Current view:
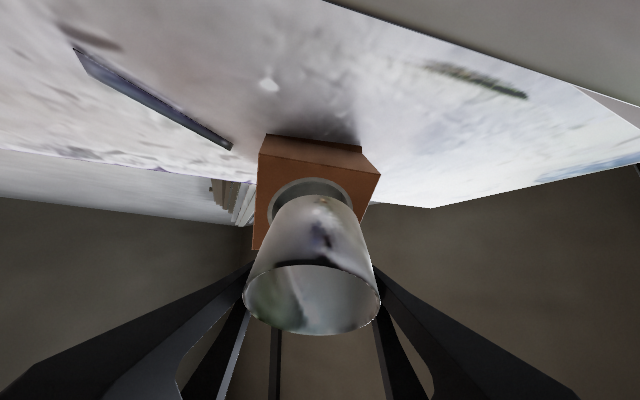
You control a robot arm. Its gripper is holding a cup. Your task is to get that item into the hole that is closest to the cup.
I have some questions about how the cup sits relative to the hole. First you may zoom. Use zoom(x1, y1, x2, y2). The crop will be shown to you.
zoom(160, 130, 430, 400)
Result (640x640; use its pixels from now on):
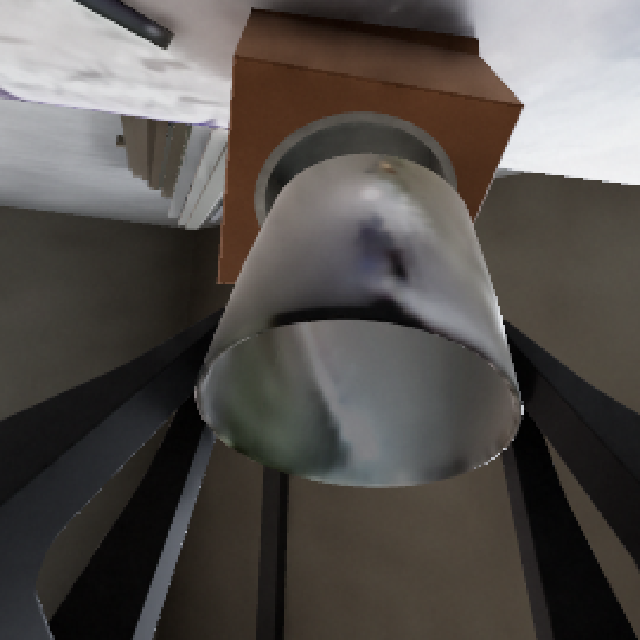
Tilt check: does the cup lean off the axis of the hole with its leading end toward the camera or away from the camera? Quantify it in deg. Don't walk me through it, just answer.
toward, 1.4°
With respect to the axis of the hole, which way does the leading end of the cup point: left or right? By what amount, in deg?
right, 9.3°
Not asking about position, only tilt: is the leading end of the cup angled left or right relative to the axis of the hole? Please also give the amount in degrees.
right, 9.3°
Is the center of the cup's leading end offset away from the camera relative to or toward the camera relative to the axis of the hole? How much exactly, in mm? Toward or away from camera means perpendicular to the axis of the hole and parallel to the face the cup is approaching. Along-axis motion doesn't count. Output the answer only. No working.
toward, 13.8 mm
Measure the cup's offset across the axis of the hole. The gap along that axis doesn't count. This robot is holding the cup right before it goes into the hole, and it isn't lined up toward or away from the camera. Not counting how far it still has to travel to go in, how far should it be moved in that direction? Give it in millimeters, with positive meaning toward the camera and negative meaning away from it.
-13.8 mm
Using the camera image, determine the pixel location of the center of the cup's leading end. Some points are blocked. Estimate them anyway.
(371, 233)
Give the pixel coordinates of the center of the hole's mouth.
(359, 204)
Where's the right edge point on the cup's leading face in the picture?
(473, 228)
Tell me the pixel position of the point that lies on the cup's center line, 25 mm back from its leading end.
(367, 304)
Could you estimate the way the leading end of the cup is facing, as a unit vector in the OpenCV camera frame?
[0.03, -0.58, 0.82]
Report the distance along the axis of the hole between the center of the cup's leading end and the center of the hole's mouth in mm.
32.6 mm
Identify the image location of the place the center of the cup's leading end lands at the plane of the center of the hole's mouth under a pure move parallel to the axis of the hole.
(361, 172)
